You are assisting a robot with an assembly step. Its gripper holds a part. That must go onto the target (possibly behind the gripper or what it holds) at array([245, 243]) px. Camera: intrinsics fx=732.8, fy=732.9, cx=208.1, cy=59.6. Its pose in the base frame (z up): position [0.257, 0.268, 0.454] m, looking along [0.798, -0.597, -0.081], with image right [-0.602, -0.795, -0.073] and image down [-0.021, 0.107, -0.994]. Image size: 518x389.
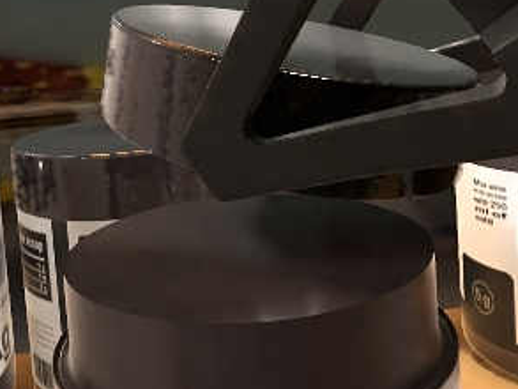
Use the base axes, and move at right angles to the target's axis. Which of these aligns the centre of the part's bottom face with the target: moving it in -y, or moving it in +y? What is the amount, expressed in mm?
+y, 22.5 mm
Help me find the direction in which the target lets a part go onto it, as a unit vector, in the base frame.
[0.00, 0.00, -1.00]
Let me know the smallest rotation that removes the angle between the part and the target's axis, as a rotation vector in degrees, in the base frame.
[-7, 13, 0]
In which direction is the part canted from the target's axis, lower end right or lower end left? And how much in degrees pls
Left, 13.4°
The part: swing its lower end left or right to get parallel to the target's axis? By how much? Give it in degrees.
Right, 13.4°
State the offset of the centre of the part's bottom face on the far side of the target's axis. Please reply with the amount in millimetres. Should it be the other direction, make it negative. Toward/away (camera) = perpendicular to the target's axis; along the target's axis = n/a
23.3
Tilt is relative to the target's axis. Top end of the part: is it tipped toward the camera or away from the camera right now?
toward
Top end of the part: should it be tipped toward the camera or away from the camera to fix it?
away
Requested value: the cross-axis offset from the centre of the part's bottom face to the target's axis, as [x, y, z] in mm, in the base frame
[-11.5, 22.5, 0.0]
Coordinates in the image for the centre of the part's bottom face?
(277, 129)
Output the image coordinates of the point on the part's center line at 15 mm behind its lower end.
(287, 73)
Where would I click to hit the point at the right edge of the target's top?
(430, 233)
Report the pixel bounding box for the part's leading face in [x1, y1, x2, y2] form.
[100, 82, 461, 201]
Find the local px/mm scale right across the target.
4.3
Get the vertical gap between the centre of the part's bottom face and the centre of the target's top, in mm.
21.8 mm
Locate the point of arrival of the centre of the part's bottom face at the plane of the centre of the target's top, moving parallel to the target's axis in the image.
(283, 211)
